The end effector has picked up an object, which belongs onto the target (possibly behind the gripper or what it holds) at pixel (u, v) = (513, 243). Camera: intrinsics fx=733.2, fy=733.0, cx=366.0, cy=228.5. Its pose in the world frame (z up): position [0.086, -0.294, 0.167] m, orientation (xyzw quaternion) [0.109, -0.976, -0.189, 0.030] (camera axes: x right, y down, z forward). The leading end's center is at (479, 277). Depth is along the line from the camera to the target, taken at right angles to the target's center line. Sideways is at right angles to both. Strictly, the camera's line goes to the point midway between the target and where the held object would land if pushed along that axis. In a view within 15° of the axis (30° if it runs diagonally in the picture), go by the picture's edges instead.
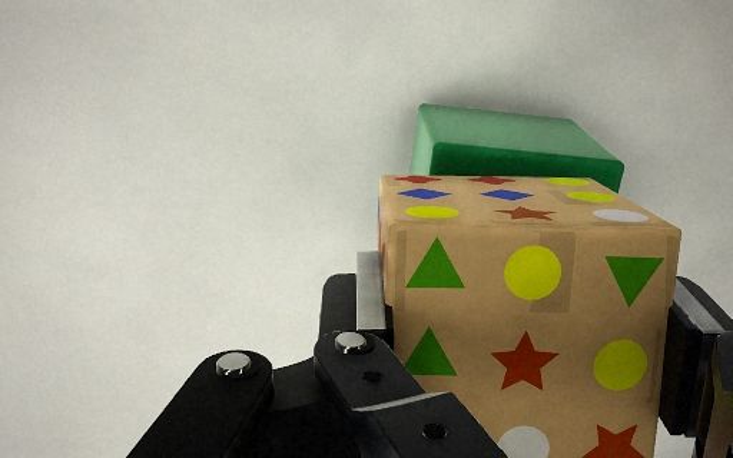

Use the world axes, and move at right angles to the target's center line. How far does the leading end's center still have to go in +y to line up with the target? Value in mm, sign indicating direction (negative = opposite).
-8

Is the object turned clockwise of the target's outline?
No.

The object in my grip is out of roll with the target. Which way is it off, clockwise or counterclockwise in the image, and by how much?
Counterclockwise, by 5°.

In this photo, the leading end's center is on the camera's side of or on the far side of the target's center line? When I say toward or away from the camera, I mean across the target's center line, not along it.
Far side

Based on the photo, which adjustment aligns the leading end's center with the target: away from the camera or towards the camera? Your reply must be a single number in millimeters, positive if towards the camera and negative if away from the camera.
2

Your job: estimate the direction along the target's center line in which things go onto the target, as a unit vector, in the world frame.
[0.00, 0.00, -1.00]

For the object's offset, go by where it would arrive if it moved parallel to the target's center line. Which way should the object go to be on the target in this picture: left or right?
right

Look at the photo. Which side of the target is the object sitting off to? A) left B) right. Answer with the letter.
A

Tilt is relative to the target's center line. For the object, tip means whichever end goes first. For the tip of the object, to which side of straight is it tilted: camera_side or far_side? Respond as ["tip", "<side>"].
["tip", "far_side"]

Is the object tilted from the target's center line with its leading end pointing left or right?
Left

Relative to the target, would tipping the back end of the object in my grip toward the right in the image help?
No

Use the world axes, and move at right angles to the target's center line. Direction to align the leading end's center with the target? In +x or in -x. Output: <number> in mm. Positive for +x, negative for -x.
-8

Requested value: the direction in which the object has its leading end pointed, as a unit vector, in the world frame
[-0.03, 0.14, -0.99]

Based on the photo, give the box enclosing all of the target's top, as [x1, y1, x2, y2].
[408, 143, 628, 334]

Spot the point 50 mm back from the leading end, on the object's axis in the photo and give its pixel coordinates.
(521, 355)

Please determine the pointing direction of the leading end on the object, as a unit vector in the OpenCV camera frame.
[-0.02, -0.24, 0.97]

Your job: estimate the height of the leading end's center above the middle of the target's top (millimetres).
7 mm

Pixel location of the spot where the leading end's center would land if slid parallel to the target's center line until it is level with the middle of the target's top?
(474, 266)
